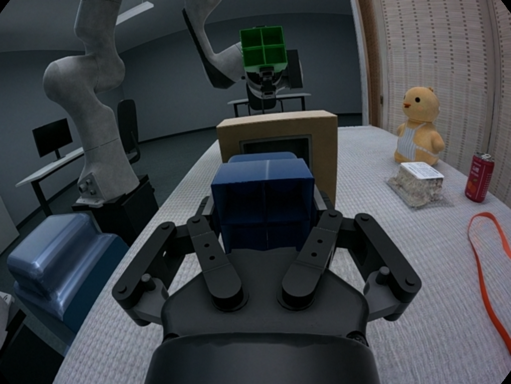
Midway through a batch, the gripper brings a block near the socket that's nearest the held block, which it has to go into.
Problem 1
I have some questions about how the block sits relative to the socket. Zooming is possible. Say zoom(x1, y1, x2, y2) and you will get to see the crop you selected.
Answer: zoom(180, 120, 330, 270)
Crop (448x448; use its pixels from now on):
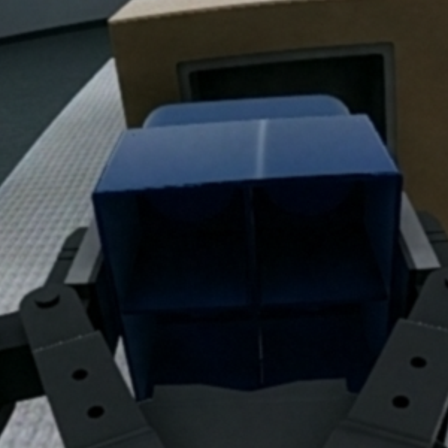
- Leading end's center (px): (251, 193)
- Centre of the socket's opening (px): (294, 152)
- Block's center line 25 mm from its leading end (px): (252, 235)
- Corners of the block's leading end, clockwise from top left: (139, 106), (350, 92), (349, 271), (165, 281)
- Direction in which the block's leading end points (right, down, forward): [0.03, -0.47, 0.88]
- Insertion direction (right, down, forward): [0.03, -0.46, 0.89]
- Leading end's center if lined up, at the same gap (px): (301, 187)
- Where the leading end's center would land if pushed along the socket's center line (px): (250, 158)
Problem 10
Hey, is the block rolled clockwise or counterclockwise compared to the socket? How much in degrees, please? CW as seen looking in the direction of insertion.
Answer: 2° clockwise
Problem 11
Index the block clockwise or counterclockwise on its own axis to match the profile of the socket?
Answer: Counterclockwise
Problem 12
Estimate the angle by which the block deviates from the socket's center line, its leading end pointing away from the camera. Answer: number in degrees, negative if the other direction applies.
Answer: -1
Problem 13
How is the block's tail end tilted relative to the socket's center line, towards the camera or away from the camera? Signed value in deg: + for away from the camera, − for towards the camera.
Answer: 1
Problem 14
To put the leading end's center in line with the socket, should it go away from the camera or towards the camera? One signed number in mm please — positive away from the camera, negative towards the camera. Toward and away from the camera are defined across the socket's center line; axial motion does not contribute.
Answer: -0.5
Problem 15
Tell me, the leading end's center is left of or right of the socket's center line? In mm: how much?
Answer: 15.0 mm left
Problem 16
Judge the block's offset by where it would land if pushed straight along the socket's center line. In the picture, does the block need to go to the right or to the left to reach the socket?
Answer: It needs to go to the right.
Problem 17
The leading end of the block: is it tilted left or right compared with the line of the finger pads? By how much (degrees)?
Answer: 0°
